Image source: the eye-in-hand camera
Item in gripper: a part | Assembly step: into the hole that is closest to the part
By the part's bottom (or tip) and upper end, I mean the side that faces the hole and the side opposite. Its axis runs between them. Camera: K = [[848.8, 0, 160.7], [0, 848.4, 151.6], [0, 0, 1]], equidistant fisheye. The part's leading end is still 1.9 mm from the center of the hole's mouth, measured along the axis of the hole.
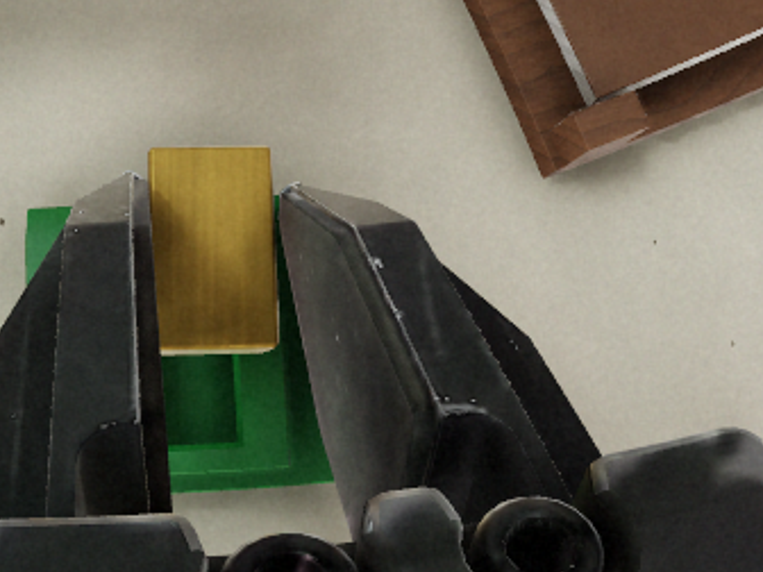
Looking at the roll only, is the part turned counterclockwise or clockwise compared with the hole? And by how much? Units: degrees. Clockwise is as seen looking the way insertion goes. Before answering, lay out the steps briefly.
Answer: Across its bottom, its midline runs from (149, 262) to (263, 260)
Matched to the hole, that would run from (149, 264) to (263, 258)
So it's rolled about 2° clockwise
So: clockwise, 2°

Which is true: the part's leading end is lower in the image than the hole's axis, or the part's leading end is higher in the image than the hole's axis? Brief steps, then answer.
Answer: Bottom at (207, 261), hole at (176, 354)
Gap along the axis ≈ 1.9 mm
Pushed straight in, it lands at (206, 264)
Its miss has a component of 90.1 px up in the image
Scale that way ≈ 7.01 px/mm
Offset = 90.1 / 7.01 = 12.9 mm
So: higher

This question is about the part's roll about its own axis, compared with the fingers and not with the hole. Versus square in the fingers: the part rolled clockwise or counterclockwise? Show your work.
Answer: Across its bottom, its midline runs from (149, 262) to (263, 260)
Square in the fingers, that would run from (149, 265) to (263, 258)
So it's rolled about 3° clockwise
So: clockwise

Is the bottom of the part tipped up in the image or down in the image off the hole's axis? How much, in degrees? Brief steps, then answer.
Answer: Bottom at (207, 261)
10 mm back along its center line: (210, 250)
If it were straight, that would be at (208, 249)
The difference has a component of 1.1 px down in the image
At about 7.63 px/mm, that's 1.1 / 7.63 = 0.1 mm
Its upper end leans asin(0.1 / 10) = 1° that way, so its bottom points up in the image
So: up, 1°

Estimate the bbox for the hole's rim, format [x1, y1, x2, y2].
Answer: [110, 254, 245, 454]

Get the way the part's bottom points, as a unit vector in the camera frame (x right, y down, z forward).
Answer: [0.00, 0.27, 0.96]
